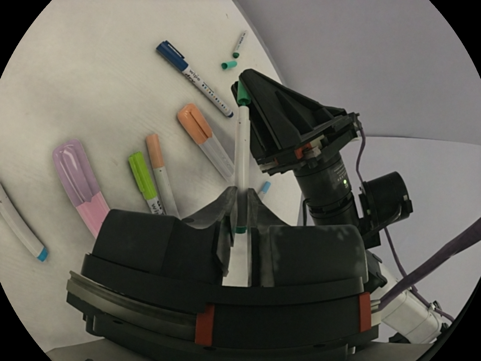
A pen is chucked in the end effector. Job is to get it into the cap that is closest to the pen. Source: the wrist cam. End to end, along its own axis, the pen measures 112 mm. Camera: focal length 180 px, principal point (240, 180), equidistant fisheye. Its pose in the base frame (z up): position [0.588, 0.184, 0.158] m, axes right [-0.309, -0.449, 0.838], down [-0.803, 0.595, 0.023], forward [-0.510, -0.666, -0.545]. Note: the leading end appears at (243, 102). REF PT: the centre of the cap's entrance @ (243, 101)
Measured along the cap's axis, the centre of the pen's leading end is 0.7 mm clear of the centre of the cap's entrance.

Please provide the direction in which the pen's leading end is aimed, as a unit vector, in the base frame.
[0.76, -0.65, -0.03]
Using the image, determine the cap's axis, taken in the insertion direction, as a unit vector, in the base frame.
[0.72, -0.69, -0.05]
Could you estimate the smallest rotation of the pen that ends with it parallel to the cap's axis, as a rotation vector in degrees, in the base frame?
[1, 1, -3]
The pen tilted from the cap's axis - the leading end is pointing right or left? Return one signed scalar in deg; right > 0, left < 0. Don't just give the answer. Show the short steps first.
Leading end at (243, 102)
50 mm back along its center line: (242, 156)
If it were straight, that would be at (241, 155)
The difference has a component of 0.9 px right
At about 1.24 px/mm, that's 0.9 / 1.24 = 0.7 mm
Its tail end leans asin(0.7 / 50) = 1° that way, so its leading end points left
=> -1
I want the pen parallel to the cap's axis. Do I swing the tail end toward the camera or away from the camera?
toward
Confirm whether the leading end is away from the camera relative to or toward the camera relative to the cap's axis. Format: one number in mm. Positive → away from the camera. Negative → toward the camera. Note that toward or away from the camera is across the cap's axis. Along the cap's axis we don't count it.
-0.1
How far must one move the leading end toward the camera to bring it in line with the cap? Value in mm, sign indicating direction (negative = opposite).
-0.1
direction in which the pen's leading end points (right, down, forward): [0.03, -1.00, 0.06]
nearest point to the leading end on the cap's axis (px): (243, 102)
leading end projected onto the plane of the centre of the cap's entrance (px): (243, 101)
